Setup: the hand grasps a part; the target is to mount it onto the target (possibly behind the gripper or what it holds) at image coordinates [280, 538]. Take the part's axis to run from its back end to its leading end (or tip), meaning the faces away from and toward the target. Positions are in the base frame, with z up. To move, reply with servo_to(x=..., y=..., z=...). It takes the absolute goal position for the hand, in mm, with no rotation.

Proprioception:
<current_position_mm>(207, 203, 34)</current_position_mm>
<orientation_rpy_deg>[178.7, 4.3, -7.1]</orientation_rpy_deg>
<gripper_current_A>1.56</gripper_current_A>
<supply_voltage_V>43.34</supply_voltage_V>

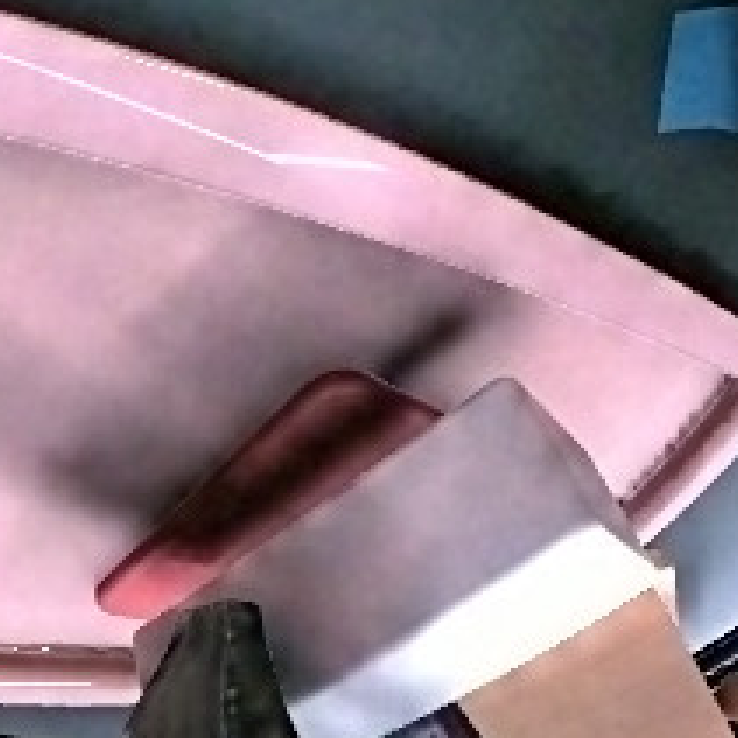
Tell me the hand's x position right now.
207
